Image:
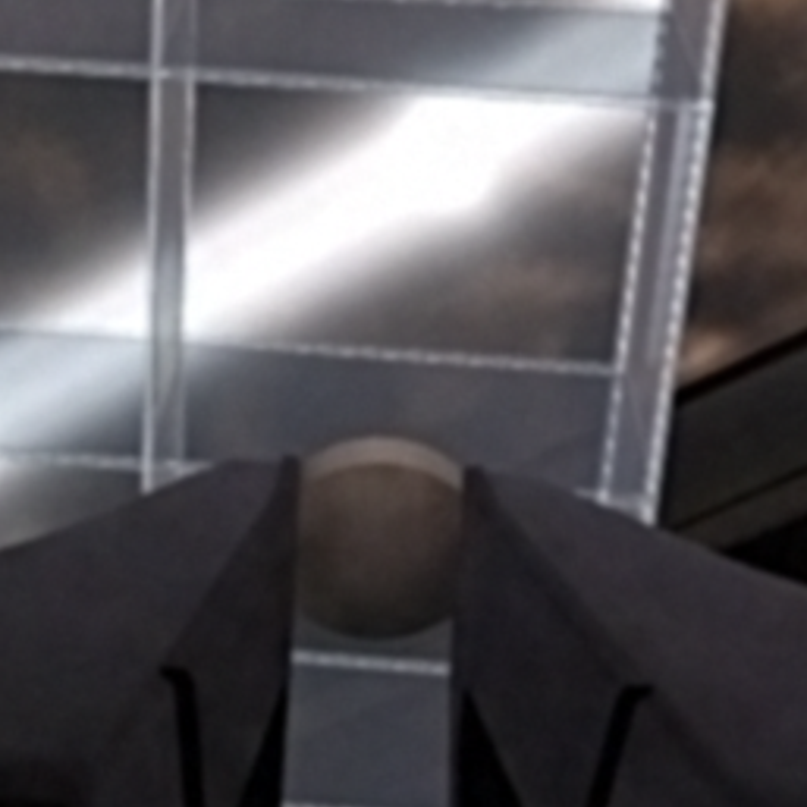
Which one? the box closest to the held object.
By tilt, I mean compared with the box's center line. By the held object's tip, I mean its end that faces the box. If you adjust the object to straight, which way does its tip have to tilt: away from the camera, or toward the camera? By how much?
Away from the camera, 7 degrees

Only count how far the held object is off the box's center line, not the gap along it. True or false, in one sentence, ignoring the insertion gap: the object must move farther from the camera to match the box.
False, it must not move farther from the camera.

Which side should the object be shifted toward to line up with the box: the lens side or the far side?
the lens side

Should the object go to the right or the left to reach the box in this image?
The right
